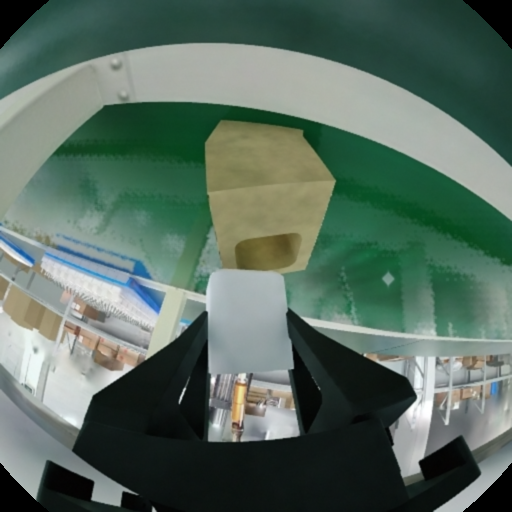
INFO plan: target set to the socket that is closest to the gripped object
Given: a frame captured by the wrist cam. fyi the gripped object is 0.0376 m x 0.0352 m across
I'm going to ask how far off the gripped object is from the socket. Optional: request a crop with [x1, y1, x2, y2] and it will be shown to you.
[110, 200, 320, 410]
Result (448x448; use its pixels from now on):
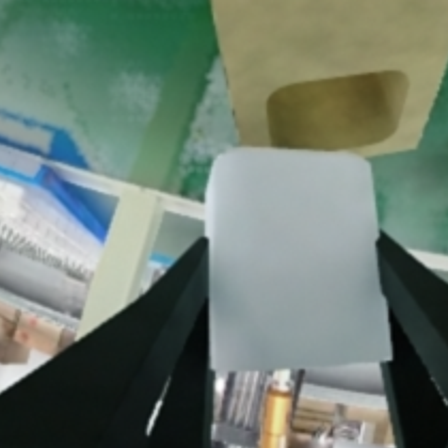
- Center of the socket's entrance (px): (337, 117)
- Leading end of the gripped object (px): (283, 175)
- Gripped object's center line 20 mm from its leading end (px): (287, 252)
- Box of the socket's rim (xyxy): [266, 70, 410, 156]
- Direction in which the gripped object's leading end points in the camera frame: [-0.07, -0.88, 0.47]
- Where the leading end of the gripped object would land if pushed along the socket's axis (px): (273, 122)
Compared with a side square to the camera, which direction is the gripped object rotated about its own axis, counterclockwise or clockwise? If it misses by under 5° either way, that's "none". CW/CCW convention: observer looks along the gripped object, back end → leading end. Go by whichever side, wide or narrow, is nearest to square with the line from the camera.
Clockwise
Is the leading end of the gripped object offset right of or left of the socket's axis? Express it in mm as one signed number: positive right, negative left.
-17
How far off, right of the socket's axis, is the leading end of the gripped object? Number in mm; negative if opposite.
-17
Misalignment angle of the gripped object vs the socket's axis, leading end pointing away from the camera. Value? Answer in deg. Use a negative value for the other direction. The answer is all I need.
-5
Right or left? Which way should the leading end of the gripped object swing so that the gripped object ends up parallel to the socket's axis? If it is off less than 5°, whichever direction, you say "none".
Left
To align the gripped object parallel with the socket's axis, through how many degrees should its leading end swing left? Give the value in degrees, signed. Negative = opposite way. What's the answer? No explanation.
+8
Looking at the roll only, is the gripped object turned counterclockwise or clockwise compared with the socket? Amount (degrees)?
15° clockwise
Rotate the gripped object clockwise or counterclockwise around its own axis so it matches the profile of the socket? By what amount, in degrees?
15° counterclockwise
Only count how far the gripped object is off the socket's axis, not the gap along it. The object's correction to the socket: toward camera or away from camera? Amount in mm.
Away from camera, 5 mm.
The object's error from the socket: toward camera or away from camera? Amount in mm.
Toward camera, 5 mm.
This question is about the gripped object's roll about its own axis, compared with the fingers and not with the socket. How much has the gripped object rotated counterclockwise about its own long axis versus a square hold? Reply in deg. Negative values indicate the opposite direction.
-15
